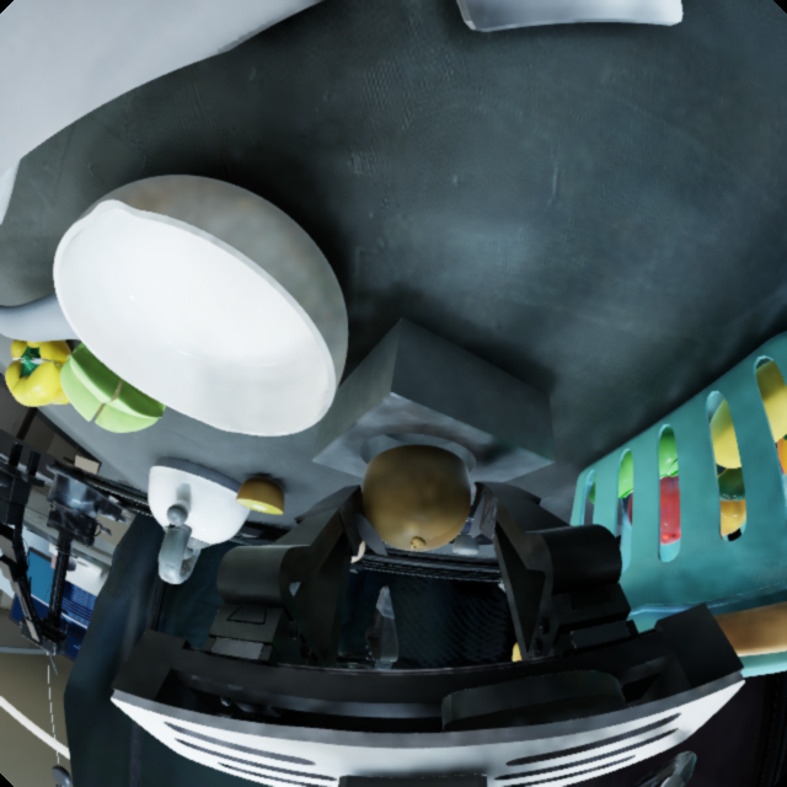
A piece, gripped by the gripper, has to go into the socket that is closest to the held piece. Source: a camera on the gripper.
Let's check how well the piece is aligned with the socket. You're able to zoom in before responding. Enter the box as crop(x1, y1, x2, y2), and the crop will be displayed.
crop(310, 370, 530, 590)
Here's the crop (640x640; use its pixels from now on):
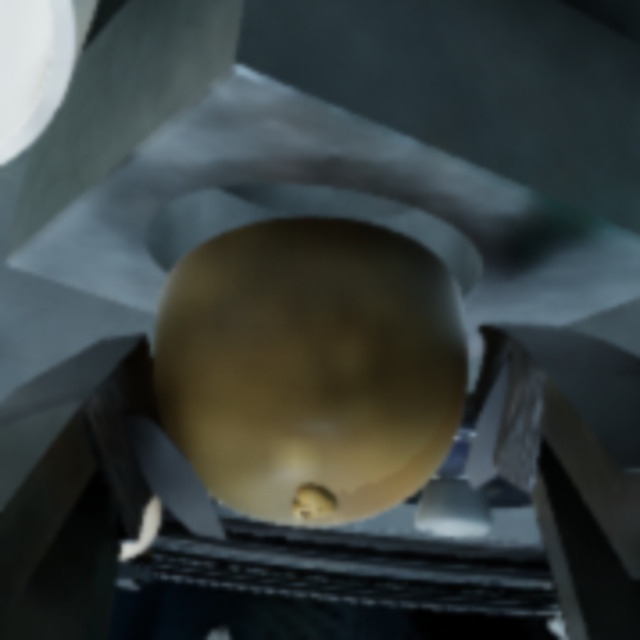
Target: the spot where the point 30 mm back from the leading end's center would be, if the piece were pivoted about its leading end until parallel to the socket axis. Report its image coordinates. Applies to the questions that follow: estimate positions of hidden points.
(285, 506)
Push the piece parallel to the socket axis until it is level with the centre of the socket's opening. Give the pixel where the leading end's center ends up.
(311, 270)
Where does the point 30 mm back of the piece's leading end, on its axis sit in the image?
(314, 487)
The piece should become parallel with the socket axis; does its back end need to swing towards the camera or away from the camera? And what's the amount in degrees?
Away, 17°
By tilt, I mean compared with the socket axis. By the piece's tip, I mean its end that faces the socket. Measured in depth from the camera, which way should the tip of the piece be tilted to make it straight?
Toward the camera
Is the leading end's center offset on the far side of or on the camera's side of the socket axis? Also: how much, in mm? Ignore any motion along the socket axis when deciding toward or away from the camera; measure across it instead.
Far side, 2.8 mm
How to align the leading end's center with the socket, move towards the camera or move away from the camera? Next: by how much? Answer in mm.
Towards, 2.8 mm
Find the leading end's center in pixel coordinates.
(307, 313)
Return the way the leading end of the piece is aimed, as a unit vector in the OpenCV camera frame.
[0.00, -0.64, 0.77]
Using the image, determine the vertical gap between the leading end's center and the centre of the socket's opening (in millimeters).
7.1 mm
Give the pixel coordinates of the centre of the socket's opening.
(309, 263)
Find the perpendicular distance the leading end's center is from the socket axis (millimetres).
2.8 mm
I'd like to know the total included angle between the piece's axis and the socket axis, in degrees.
18°
